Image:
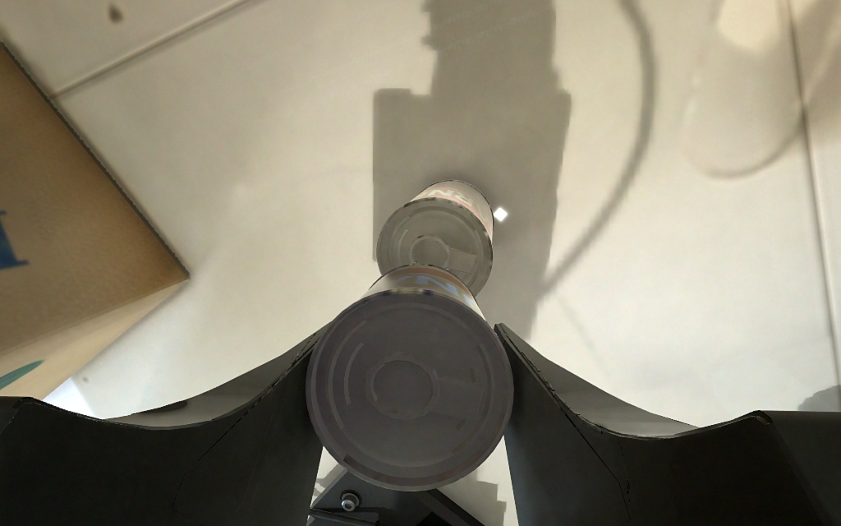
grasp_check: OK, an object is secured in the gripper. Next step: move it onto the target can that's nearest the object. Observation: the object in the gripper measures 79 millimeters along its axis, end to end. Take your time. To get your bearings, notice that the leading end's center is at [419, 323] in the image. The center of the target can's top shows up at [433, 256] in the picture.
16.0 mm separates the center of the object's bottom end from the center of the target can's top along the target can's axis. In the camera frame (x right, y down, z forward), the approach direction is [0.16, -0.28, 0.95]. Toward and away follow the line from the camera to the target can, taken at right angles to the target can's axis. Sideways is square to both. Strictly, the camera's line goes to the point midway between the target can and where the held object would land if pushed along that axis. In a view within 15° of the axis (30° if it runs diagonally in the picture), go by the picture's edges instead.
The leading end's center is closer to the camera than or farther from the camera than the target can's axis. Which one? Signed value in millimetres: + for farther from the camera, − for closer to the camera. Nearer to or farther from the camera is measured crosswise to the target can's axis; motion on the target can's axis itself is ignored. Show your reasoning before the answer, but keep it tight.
Leading end at [419, 323], target can at [433, 256]
Gap along the axis ≈ 16.0 mm
Pushed straight on, it lands at [425, 309]
Its miss has a component of 52.0 px farther from the camera
Scale that way ≈ 2.02 px/mm
Offset = 52.0 / 2.02 = 25.7 mm
So: 25.7
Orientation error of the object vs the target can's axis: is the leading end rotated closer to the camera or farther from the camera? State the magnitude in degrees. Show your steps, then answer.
If it were straight, the object would be seen about 26° from end-on
It's seen about 13° from end-on
Its back end leans 26 - 13 = 13° closer to the camera, so its leading end points farther from the camera
So: Farther, 13 degrees
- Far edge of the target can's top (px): [411, 306]
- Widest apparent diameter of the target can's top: 118 px
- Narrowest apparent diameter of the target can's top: 112 px
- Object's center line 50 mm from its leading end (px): [414, 357]
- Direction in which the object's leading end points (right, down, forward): [0.03, -0.08, 1.00]
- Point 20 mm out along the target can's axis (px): [426, 269]
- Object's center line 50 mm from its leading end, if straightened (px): [394, 386]
